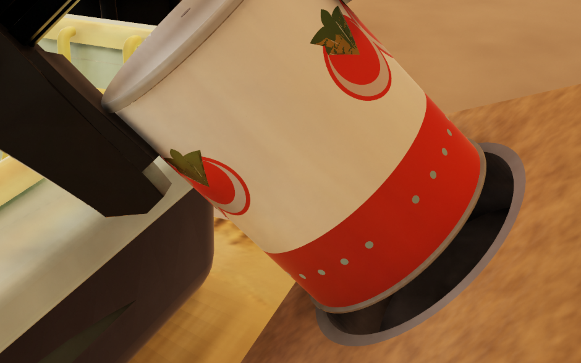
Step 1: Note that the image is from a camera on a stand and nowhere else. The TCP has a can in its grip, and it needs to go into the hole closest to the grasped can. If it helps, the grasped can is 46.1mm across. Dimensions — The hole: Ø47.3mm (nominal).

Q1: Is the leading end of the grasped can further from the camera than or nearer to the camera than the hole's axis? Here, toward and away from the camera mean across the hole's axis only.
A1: Further
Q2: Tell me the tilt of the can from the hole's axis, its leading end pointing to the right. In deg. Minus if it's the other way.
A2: +0.6
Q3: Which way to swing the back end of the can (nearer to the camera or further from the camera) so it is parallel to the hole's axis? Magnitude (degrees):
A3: Nearer, 0.2°
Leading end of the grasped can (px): (393, 221)
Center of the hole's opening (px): (414, 238)
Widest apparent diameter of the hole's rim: 236 px
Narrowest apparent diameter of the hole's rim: 113 px
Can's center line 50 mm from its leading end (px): (221, 48)
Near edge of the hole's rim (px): (458, 284)
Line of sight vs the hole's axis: 62.4°
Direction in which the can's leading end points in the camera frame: [0.68, 0.67, 0.29]
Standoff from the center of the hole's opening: 4.0 mm
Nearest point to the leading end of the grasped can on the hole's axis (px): (401, 225)
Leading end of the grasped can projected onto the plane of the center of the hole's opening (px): (405, 234)
